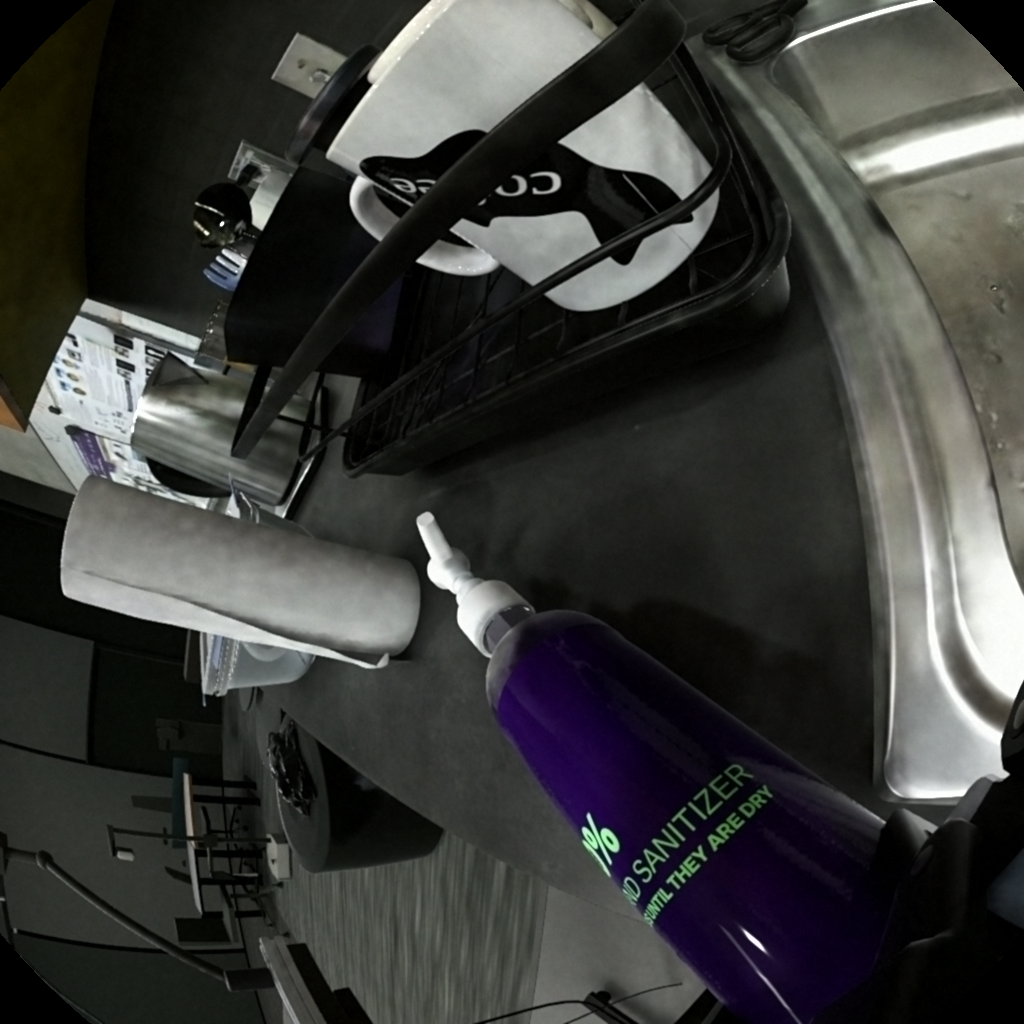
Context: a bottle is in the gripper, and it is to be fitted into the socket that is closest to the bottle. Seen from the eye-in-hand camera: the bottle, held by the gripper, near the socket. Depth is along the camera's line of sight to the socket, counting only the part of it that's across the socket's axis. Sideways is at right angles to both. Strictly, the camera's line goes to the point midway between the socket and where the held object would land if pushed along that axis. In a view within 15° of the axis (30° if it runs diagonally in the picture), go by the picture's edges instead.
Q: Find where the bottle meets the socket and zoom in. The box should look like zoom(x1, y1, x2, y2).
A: zoom(430, 560, 700, 830)
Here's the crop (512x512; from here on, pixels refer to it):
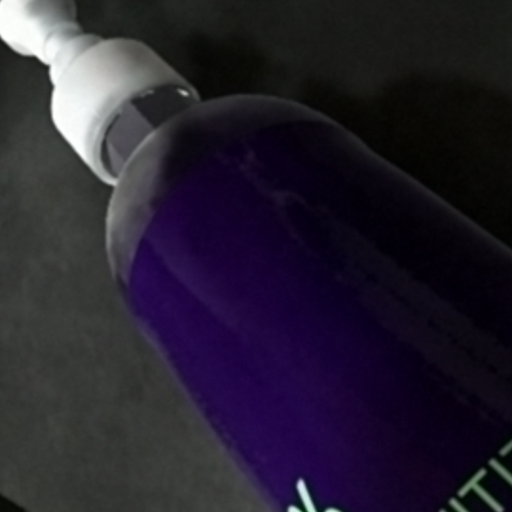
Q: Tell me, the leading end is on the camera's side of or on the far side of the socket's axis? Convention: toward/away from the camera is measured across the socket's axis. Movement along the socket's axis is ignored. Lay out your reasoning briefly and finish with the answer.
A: Leading end at (156, 136), socket at (149, 135)
Gap along the axis ≈ 6.0 mm
Pushed straight in, it lands at (139, 119)
Its miss has a component of 17.9 px towards the camera
Scale that way ≈ 3.15 px/mm
Offset = 17.9 / 3.15 = 5.7 mm
So: Camera's side
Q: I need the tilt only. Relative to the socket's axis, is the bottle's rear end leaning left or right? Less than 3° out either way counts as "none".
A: none
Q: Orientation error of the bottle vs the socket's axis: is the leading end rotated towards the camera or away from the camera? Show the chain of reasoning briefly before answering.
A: Leading end at (156, 136)
50 mm back along its center line: (296, 282)
If it were straight, that would be at (322, 299)
The difference has a component of 25.3 px towards the camera
At about 2.58 px/mm, that's 25.3 / 2.58 = 9.8 mm
Its rear end leans asin(9.8 / 50) = 11° that way, so its leading end points away from the camera
So: Away
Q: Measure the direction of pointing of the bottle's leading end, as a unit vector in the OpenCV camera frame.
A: [-0.43, -0.25, 0.87]
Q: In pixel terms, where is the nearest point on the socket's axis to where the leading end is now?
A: (165, 151)
